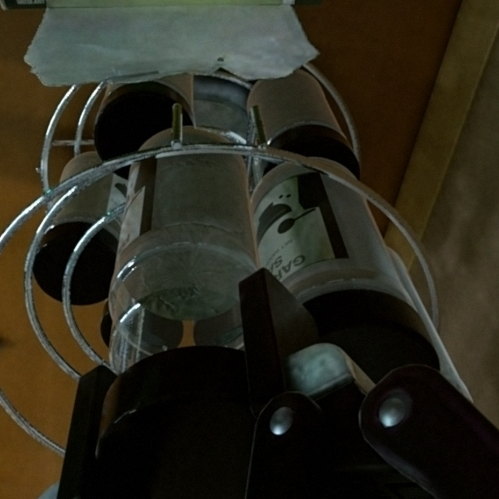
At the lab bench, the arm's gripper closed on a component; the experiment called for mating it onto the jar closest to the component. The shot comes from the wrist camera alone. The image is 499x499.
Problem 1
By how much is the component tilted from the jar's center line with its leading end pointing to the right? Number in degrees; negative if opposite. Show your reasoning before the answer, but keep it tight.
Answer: Leading end at [204, 417]
10 mm back along its center line: [204, 457]
If it were straight, that would be at [205, 456]
The difference has a component of 0.8 px to the left
At about 4.83 px/mm, that's 0.8 / 4.83 = 0.2 mm
Its rear end leans asin(0.2 / 10) = 1° that way, so its leading end points to the right
Answer: 1

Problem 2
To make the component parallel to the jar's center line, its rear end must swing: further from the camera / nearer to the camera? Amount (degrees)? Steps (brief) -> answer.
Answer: If it were straight, the component would be seen about 51° from end-on
It's seen about 51° from end-on
Its rear end leans 51 - 51 = 0°
Answer: 0°

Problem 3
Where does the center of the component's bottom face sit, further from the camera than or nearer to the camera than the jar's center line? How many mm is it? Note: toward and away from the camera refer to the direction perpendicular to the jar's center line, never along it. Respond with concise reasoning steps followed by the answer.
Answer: Leading end at [204, 417], jar at [187, 309]
Gap along the axis ≈ 38.2 mm
Pushed straight on, it lands at [201, 302]
Its miss has a component of 7.0 px nearer to the camera
Scale that way ≈ 2.77 px/mm
Offset = 7.0 / 2.77 = 2.5 mm
Answer: Nearer, 2.5 mm

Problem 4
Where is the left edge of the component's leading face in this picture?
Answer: [103, 417]

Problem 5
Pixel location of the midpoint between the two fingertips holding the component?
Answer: [192, 341]

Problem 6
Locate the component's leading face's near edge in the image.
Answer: [204, 344]

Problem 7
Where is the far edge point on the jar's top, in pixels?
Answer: [189, 365]

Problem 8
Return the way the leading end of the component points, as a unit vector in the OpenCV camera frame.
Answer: [0.01, -0.54, 0.84]

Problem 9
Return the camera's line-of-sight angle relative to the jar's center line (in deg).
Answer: 42°

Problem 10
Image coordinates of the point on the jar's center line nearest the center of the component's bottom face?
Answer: [187, 424]
